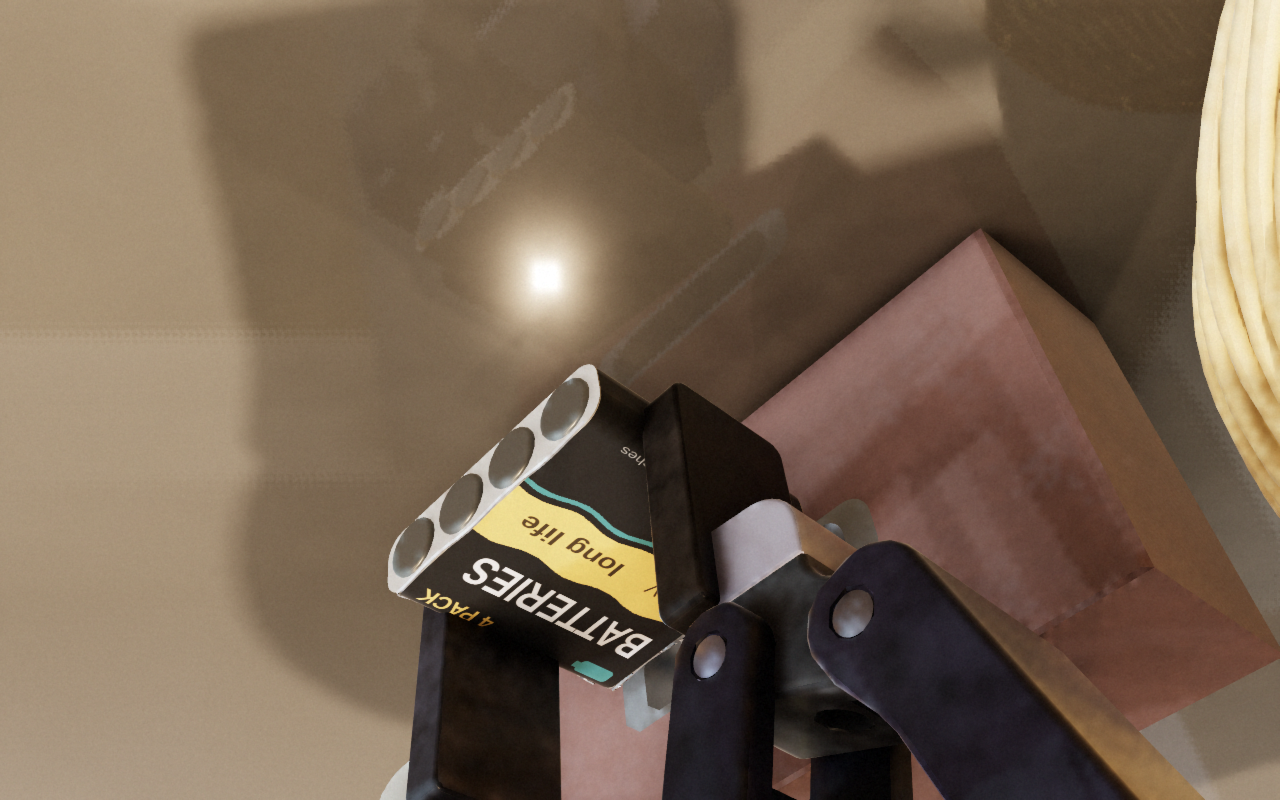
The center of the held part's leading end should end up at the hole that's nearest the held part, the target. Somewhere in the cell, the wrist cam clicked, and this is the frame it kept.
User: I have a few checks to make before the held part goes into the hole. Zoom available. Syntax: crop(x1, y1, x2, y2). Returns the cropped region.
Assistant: crop(450, 110, 1140, 800)
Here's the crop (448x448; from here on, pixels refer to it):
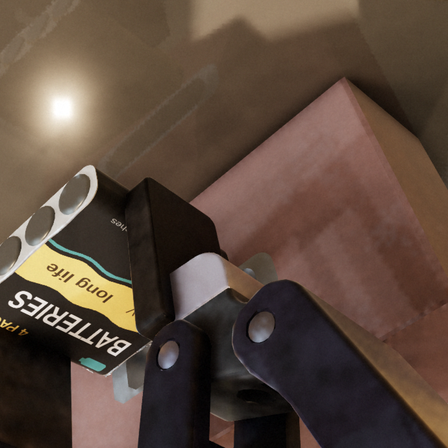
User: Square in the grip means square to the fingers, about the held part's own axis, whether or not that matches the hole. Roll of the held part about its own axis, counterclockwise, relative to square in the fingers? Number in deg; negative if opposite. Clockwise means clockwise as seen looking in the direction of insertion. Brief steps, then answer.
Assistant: Across its leading end, its midline runs from [98, 364] to [231, 262]
Square in the fingers, that would run from [98, 361] to [232, 265]
So it's rolled about 2° counterclockwise
Answer: 2
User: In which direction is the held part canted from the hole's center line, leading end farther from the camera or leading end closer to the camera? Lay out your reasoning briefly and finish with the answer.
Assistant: Leading end at [161, 316]
30 mm back along its center line: [67, 265]
If it were straight, that would be at [63, 269]
The difference has a component of 2.1 px closer to the camera
At about 2.25 px/mm, that's 2.1 / 2.25 = 0.9 mm
Its rear end leans asin(0.9 / 30) = 2° that way, so its leading end points farther from the camera
Answer: Farther
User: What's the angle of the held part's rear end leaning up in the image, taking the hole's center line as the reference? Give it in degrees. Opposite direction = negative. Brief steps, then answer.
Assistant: Leading end at [161, 316]
30 mm back along its center line: [67, 265]
If it were straight, that would be at [63, 269]
The difference has a component of 5.6 px up in the image
At about 4.6 px/mm, that's 5.6 / 4.6 = 1.2 mm
Its rear end leans asin(1.2 / 30) = 2° that way, so its leading end points down in the image
Answer: 2
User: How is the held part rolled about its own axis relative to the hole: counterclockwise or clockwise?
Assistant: Counterclockwise
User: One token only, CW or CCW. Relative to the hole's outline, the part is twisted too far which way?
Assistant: CCW
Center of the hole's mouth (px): [188, 330]
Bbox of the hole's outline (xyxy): [124, 262, 262, 394]
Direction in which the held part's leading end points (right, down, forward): [0.71, 0.46, 0.53]
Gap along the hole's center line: 9.4 mm
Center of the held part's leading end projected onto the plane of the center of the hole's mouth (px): [189, 329]
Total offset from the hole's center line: 0.5 mm
